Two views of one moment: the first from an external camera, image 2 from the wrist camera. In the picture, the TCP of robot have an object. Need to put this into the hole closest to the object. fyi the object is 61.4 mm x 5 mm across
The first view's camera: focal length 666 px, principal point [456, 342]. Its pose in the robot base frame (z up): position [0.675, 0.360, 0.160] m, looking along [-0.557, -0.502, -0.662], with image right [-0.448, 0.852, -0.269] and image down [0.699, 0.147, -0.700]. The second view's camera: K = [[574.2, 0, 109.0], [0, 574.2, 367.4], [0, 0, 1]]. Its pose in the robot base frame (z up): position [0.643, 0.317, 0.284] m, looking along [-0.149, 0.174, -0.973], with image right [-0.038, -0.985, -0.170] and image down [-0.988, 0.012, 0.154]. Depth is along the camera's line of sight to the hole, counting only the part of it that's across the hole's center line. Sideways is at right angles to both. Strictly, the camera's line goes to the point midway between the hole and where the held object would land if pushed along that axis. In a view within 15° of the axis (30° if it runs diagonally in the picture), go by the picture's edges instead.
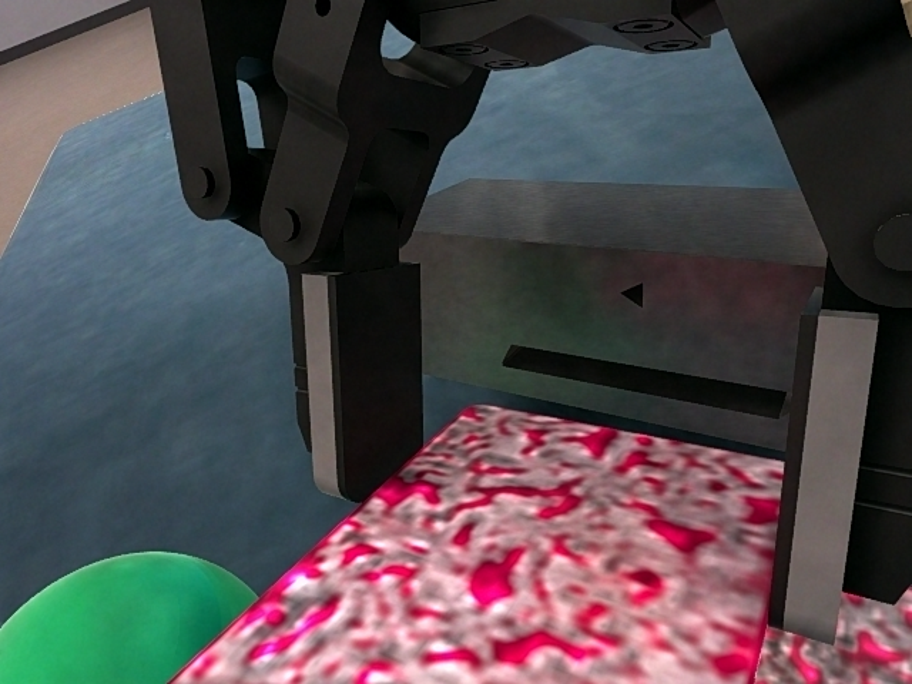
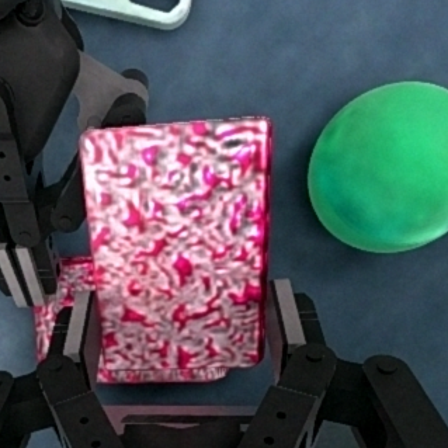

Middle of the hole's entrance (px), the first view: [632, 378]
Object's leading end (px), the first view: [611, 435]
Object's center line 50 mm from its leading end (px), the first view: [472, 641]
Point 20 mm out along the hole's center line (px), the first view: [599, 425]
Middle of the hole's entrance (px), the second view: [196, 419]
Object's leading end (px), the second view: [183, 368]
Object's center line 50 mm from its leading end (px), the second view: [179, 243]
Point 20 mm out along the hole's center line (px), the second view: [195, 377]
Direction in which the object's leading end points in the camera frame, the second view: [0.10, 0.86, 0.50]
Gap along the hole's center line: 25.2 mm
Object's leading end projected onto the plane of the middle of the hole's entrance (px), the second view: [185, 421]
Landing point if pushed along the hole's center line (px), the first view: [653, 373]
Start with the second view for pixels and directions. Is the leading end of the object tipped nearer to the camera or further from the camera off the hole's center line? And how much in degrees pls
0 degrees
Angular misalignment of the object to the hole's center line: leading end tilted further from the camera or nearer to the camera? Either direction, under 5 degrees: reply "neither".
neither
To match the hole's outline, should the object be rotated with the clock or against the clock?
with
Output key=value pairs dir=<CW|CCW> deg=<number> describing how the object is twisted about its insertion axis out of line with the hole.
dir=CCW deg=2
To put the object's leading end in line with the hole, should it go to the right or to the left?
Right
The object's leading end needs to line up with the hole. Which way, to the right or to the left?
Right
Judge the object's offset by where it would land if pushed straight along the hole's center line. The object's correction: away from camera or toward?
Away from the camera.
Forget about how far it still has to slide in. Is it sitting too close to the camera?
Yes
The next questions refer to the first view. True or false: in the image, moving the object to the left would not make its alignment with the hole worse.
True
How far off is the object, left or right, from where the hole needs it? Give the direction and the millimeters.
2.9 mm right
